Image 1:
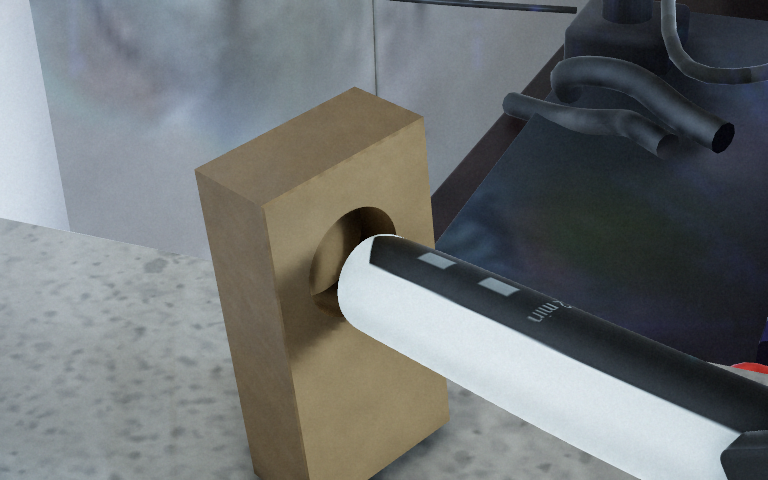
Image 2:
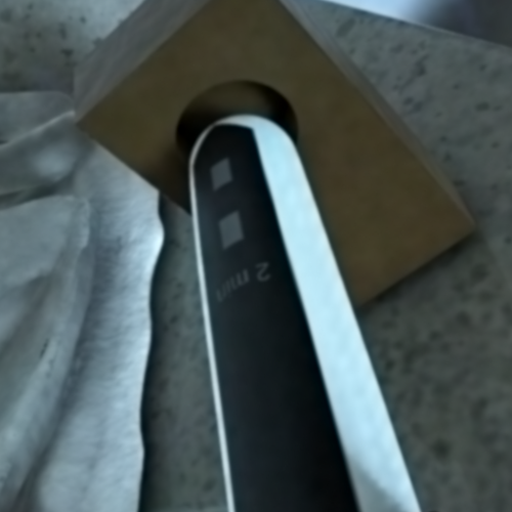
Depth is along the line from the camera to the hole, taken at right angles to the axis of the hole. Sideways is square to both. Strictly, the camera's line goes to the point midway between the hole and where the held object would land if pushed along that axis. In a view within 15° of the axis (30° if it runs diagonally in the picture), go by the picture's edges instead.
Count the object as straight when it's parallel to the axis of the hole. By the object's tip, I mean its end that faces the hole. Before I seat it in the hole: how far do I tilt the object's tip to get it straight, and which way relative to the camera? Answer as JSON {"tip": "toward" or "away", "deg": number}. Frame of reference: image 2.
{"tip": "toward", "deg": 5}
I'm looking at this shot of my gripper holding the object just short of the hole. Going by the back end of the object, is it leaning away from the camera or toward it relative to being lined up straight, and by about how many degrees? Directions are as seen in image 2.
Toward the camera, 5°
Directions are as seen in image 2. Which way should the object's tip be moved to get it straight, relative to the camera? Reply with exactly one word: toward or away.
toward
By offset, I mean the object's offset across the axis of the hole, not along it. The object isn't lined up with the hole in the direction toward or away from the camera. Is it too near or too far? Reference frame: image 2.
Too far
